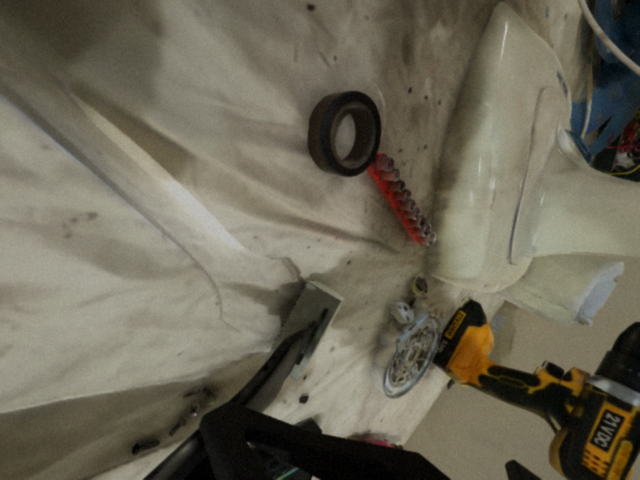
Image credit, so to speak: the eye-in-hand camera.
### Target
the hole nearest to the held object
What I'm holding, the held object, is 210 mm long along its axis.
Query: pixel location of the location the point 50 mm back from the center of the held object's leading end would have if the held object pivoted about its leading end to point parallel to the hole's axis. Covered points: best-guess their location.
[277, 370]
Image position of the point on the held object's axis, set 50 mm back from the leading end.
[264, 382]
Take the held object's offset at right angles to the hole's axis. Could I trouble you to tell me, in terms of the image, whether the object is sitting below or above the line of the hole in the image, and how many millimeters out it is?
Below, 4.1 mm
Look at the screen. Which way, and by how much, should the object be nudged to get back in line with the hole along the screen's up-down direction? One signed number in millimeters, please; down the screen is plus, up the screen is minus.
-4.1 mm
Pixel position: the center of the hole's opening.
[311, 336]
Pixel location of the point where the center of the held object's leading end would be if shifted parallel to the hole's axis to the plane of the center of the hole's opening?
[307, 341]
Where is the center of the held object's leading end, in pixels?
[303, 345]
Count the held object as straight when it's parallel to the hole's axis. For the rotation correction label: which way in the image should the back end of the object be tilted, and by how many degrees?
Right, 8°
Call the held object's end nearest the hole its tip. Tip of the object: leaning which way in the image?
Right
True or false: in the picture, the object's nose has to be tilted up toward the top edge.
False
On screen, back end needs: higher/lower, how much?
Higher, 8°
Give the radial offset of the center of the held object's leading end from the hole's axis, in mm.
5.0 mm
